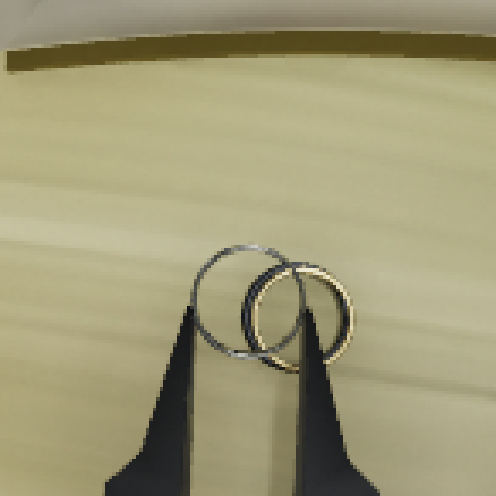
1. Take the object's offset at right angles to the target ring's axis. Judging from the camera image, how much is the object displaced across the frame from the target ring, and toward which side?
11.5 mm toward the left

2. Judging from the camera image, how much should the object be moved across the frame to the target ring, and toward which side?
11.5 mm toward the right

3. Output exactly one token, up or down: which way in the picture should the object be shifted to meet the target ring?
down

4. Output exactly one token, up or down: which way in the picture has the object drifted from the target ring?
up

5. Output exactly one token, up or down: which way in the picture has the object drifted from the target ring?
up
